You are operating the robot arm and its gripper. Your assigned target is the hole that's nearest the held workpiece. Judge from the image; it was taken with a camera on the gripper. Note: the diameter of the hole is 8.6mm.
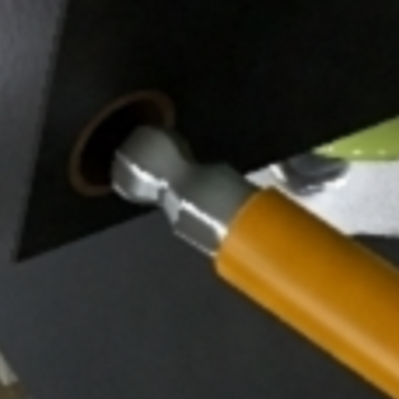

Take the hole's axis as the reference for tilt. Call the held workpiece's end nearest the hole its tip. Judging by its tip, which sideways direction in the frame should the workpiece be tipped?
Right
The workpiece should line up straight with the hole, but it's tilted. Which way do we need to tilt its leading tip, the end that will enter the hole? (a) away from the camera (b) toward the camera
a
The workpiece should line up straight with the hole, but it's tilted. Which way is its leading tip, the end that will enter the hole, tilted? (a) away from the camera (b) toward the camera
b
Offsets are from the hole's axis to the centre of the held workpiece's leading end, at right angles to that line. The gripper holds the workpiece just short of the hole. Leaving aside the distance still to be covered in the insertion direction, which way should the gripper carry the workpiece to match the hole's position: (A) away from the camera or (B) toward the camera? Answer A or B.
A
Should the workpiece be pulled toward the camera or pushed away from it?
pushed
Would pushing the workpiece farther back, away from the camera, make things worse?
No
